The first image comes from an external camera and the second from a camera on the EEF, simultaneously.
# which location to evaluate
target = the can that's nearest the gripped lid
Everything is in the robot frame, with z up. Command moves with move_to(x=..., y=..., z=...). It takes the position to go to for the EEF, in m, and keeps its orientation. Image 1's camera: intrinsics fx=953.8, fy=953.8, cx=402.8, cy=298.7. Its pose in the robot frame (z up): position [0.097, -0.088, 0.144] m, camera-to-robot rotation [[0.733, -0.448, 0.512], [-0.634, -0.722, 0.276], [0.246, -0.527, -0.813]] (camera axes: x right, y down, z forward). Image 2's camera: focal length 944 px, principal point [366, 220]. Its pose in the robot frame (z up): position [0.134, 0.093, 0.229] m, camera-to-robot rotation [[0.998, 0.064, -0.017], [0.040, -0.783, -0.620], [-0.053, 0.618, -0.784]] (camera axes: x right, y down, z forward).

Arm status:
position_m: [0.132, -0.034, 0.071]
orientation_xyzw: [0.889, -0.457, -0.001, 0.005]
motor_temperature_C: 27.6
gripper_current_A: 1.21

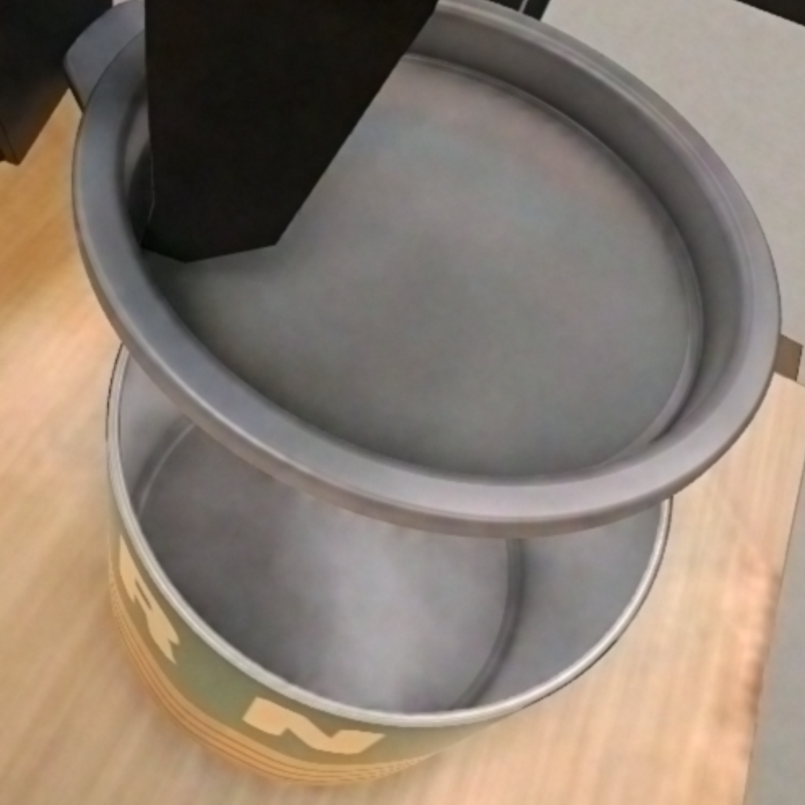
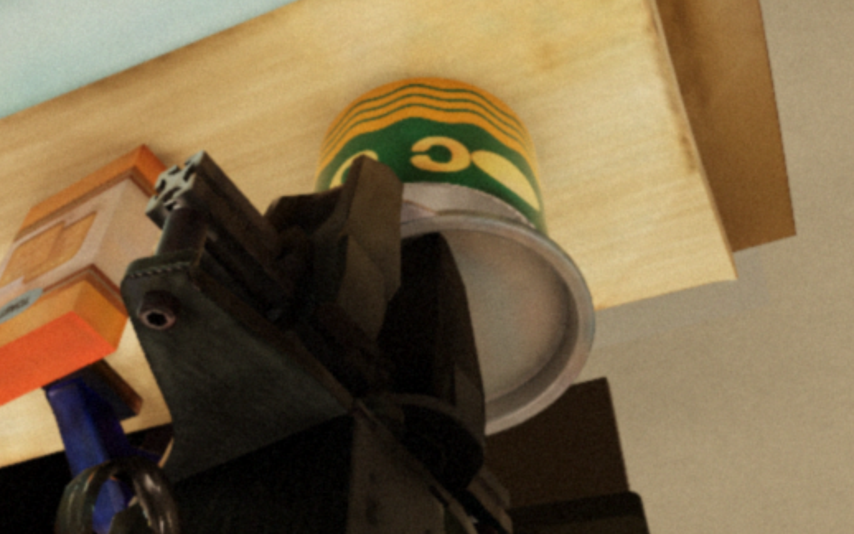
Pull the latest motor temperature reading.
27.6 C
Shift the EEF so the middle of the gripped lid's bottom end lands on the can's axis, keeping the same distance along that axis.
move_to(x=0.129, y=-0.042, z=0.071)
